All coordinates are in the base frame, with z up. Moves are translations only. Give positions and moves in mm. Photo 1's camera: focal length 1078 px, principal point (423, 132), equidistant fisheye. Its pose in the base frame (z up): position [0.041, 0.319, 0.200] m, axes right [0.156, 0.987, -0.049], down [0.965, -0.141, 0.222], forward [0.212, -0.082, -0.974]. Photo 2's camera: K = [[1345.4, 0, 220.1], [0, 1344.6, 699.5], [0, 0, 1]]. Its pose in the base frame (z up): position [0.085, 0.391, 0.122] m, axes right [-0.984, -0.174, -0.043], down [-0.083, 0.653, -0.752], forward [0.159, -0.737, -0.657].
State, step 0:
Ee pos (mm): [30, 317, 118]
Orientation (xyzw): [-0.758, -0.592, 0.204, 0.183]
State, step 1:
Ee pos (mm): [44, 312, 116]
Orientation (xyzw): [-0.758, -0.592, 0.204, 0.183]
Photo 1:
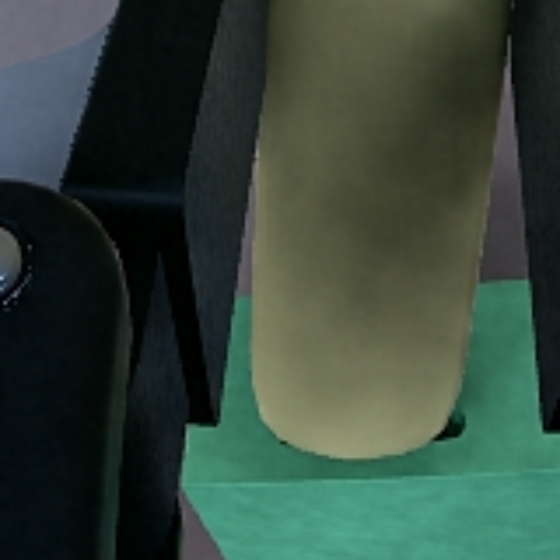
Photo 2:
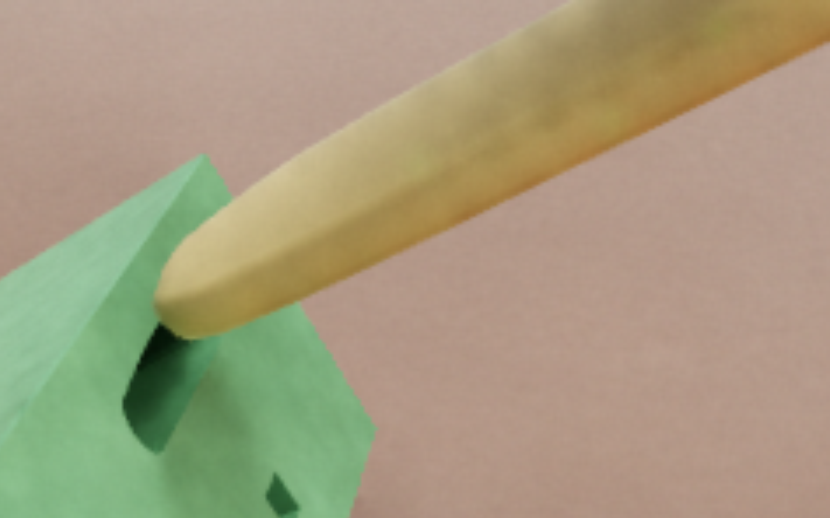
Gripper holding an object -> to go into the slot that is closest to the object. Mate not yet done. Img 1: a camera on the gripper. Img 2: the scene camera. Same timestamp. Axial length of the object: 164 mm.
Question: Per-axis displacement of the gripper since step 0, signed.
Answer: [14, -5, -2]
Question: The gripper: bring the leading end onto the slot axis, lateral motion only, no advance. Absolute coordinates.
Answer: [42, 314, 112]
